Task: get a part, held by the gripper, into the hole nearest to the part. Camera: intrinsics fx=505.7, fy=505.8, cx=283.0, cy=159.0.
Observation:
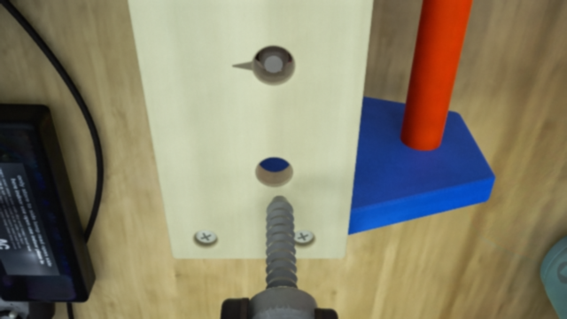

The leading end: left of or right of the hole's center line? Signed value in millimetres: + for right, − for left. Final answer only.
1.9
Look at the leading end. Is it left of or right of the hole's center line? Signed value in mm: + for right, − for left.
1.9
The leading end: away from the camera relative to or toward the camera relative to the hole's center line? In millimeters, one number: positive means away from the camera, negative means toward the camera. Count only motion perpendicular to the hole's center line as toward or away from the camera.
4.5
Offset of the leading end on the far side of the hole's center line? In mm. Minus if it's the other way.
4.5
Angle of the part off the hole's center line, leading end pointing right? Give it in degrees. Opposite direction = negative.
-1
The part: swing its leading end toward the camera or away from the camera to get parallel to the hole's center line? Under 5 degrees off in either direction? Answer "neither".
neither
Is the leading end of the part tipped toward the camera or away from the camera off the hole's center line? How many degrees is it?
4 degrees toward
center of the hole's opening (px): (274, 172)
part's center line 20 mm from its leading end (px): (280, 247)
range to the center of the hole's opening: 17.6 cm
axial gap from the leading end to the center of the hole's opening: 10.2 mm
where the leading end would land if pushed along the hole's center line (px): (279, 182)
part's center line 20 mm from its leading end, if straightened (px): (279, 244)
